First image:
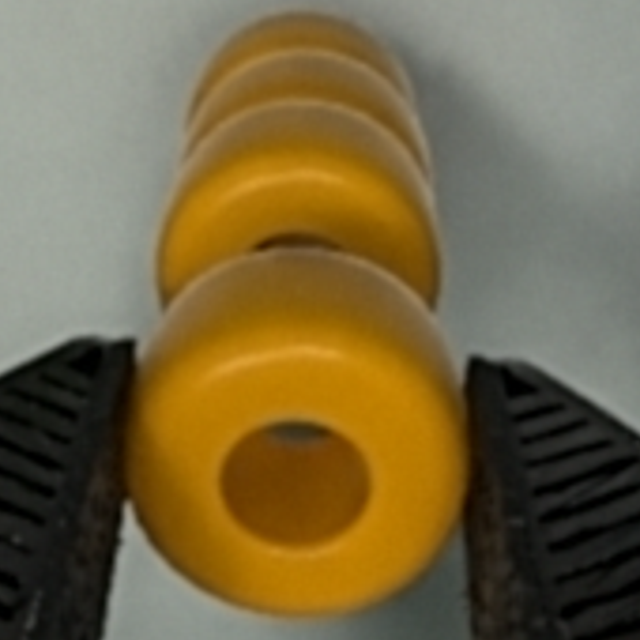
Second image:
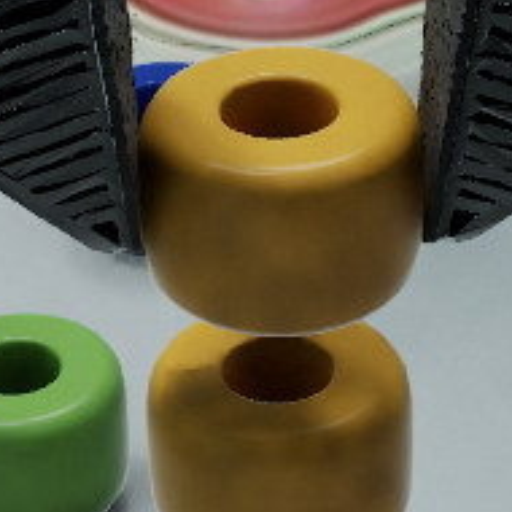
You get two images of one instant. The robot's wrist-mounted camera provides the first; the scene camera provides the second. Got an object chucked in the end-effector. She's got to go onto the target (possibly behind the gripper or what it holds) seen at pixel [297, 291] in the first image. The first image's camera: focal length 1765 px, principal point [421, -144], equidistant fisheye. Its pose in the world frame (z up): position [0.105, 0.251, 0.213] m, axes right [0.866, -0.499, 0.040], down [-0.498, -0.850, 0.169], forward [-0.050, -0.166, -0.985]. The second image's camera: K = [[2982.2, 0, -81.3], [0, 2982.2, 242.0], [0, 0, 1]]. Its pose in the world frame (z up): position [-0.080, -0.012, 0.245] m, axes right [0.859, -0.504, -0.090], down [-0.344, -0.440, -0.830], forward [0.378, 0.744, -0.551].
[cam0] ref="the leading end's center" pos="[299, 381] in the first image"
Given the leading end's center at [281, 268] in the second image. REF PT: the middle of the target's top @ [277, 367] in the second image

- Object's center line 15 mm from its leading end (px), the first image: [296, 463]
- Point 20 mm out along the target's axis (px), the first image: [291, 385]
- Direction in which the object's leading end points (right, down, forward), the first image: [-0.05, -0.16, 0.99]
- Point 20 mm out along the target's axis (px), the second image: [273, 207]
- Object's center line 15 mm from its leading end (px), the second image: [279, 142]
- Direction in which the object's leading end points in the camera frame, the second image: [0.08, 0.83, 0.55]
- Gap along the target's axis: 14.1 mm
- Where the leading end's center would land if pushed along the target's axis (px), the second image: [285, 381]
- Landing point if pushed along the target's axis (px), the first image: [303, 315]
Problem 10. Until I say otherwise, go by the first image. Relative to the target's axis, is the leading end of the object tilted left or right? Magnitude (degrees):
0 deg
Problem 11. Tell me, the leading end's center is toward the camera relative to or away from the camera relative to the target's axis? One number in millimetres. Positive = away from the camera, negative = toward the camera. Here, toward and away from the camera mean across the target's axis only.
+2.5
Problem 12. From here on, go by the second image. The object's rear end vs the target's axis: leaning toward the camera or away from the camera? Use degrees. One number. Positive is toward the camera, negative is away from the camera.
0
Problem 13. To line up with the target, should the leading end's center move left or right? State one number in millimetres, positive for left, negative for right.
+0.7
